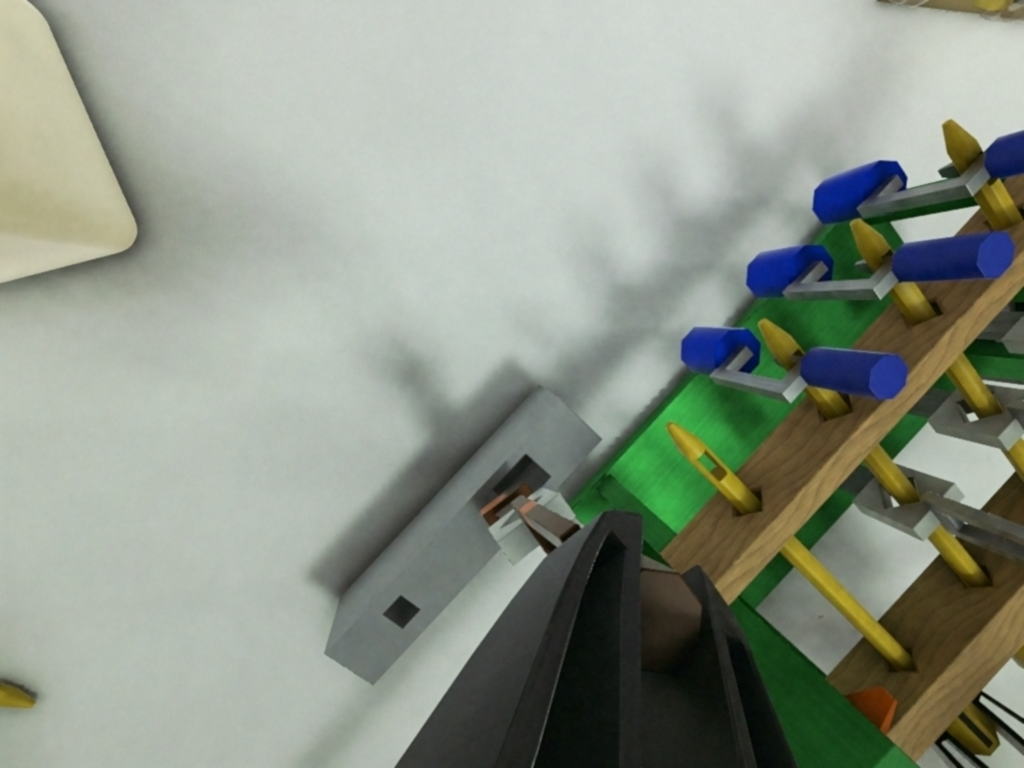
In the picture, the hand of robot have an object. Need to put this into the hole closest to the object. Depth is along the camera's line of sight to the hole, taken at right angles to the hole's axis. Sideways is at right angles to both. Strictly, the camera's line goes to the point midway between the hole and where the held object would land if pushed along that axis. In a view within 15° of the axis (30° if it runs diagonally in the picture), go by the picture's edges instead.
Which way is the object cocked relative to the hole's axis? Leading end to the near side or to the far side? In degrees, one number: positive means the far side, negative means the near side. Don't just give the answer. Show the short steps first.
If it were straight, the object would be seen about 26° from end-on
It's seen about 10° from end-on
Its tail end leans 26 - 10 = 16° to the near side, so its leading end points to the far side
=> 16

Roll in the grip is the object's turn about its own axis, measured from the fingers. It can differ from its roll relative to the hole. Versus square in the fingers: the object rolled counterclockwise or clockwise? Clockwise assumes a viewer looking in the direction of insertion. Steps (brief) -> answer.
Across its leading end, its midline runs from (486, 521) to (526, 490)
Square in the fingers, that would run from (490, 525) to (522, 486)
So it's rolled about 13° clockwise
=> clockwise

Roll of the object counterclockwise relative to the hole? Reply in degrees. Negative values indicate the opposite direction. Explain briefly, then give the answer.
Across its leading end, its midline runs from (486, 521) to (526, 490)
Matched to the hole, that would run from (490, 525) to (522, 486)
So it's rolled about 13° clockwise
=> -13

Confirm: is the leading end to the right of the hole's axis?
no

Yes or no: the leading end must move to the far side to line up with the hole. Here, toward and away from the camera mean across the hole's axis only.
no

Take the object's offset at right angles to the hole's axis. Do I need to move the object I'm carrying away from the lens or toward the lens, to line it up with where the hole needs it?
I need to move it toward the lens.

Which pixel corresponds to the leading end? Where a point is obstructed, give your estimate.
(506, 505)

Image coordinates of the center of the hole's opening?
(517, 487)

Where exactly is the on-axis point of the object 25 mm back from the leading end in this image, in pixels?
(516, 513)

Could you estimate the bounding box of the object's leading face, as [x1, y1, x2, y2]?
[478, 480, 533, 531]

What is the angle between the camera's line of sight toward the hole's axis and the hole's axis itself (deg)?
25

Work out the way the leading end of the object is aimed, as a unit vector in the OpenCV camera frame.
[-0.15, 0.15, 0.98]

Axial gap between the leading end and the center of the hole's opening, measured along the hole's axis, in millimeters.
6.8 mm

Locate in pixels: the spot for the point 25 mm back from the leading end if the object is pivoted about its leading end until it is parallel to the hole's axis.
(518, 535)

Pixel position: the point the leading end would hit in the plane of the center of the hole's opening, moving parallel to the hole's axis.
(503, 498)
